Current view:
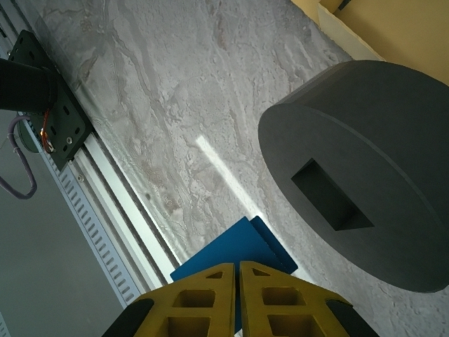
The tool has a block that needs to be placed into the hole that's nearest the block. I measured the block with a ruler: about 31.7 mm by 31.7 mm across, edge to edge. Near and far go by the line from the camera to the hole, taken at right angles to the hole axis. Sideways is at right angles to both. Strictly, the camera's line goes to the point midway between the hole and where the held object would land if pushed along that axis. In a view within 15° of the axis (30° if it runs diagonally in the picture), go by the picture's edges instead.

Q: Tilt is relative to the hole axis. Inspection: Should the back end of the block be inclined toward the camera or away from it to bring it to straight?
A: The back end should be inclined 6° toward the camera.
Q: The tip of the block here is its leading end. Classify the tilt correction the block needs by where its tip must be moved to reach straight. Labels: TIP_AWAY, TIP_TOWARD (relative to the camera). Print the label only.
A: TIP_AWAY
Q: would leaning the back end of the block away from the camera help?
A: no
